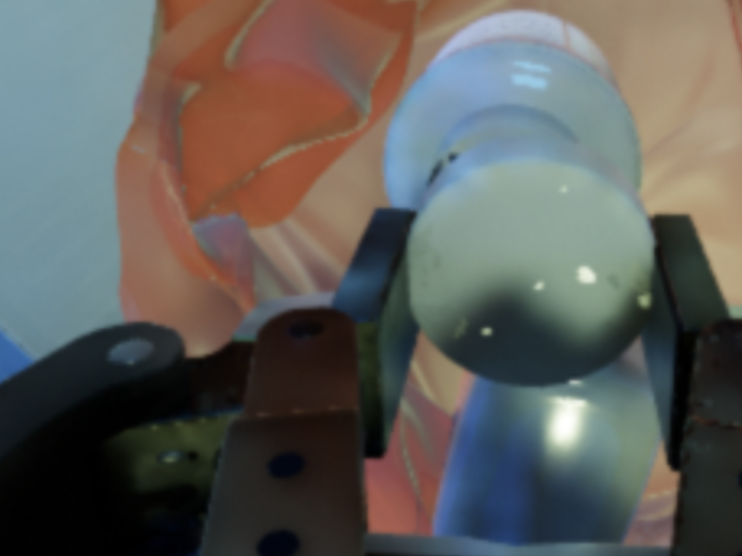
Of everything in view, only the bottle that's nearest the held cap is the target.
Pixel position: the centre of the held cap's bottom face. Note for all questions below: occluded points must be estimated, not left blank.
[531, 248]
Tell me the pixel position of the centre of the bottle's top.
[507, 207]
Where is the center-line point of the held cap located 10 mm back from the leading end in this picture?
[529, 275]
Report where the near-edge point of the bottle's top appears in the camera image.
[514, 126]
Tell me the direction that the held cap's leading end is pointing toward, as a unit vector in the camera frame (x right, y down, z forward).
[0.07, -0.35, 0.93]
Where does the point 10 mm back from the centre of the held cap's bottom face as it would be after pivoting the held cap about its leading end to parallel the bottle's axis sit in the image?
[529, 272]
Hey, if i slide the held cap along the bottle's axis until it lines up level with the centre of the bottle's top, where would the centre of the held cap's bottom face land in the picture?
[532, 208]
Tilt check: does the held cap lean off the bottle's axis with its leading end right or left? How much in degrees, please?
0 degrees
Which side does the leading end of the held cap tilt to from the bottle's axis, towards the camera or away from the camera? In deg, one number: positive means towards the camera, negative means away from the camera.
+3
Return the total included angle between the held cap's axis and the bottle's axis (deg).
3 degrees
